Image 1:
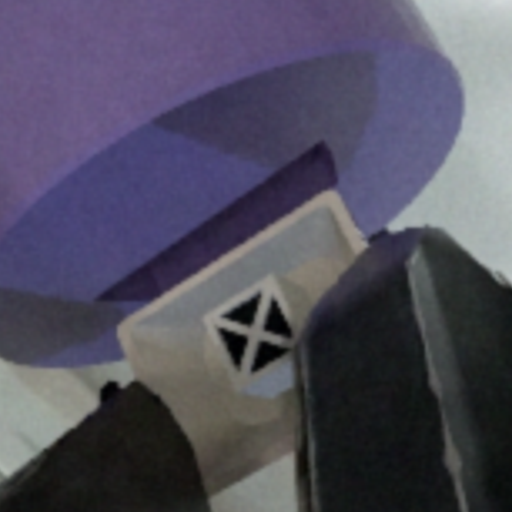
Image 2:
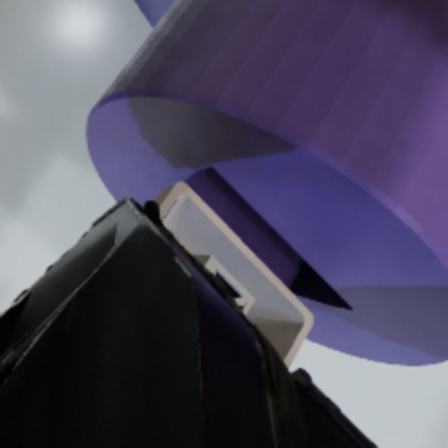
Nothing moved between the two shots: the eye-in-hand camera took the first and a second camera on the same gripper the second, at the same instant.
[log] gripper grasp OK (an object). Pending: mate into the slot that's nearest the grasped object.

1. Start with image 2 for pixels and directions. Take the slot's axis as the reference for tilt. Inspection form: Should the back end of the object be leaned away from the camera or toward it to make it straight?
The back end should be leaned 3° away from the camera.

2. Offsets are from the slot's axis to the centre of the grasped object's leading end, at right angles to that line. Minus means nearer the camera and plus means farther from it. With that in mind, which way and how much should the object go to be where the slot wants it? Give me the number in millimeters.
-2 mm

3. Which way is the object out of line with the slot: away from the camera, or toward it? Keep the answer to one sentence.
It is out of line away from the camera.

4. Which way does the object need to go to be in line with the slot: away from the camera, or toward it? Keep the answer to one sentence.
It needs to go toward the camera.

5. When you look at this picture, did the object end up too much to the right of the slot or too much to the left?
left

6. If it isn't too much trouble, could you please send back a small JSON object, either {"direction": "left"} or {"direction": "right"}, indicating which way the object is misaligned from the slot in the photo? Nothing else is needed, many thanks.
{"direction": "left"}
